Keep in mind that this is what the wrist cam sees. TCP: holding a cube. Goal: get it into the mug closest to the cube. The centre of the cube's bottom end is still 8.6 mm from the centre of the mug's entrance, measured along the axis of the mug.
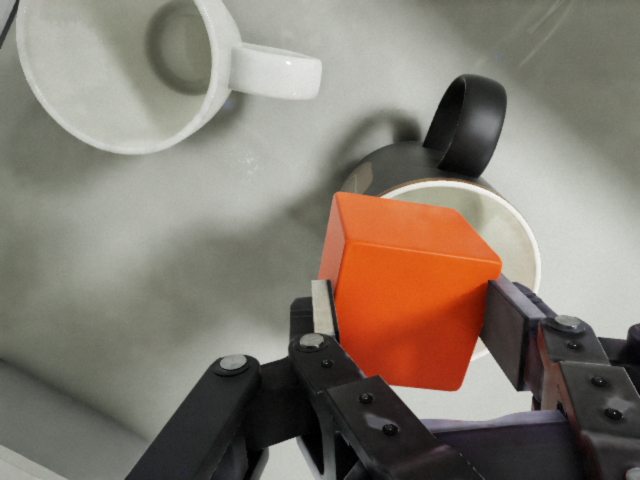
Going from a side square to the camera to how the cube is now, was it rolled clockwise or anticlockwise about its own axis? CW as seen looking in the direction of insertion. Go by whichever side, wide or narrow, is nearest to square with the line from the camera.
clockwise
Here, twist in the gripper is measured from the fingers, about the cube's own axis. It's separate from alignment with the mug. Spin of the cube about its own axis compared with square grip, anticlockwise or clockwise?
clockwise
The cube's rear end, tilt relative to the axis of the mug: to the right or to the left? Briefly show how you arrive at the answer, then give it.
Leading end at (382, 257)
30 mm back along its center line: (396, 293)
If it were straight, that would be at (389, 292)
The difference has a component of 6.9 px to the right
At about 2.9 px/mm, that's 6.9 / 2.9 = 2.4 mm
Its rear end leans asin(2.4 / 30) = 5° that way, so its leading end points to the left
Answer: right
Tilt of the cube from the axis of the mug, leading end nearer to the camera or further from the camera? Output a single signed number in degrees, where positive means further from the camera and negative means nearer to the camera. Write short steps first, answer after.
Leading end at (382, 257)
30 mm back along its center line: (396, 293)
If it were straight, that would be at (389, 292)
The difference has a component of 2.7 px further from the camera
At about 2.56 px/mm, that's 2.7 / 2.56 = 1.1 mm
Its rear end leans asin(1.1 / 30) = 2° that way, so its leading end points nearer to the camera
Answer: -2
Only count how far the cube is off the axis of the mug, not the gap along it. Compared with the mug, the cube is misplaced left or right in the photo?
Left
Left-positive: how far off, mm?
16.9 mm
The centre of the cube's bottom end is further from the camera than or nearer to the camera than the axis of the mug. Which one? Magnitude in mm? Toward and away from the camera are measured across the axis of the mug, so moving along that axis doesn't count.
nearer, 21.9 mm
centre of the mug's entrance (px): (432, 282)
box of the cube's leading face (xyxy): [312, 189, 456, 317]
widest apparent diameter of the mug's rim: 203 px
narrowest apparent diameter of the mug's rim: 176 px
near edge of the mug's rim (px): (407, 191)
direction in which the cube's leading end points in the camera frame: [-0.05, -0.38, 0.92]
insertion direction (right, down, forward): [0.04, -0.37, 0.93]
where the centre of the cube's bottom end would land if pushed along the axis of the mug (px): (380, 248)
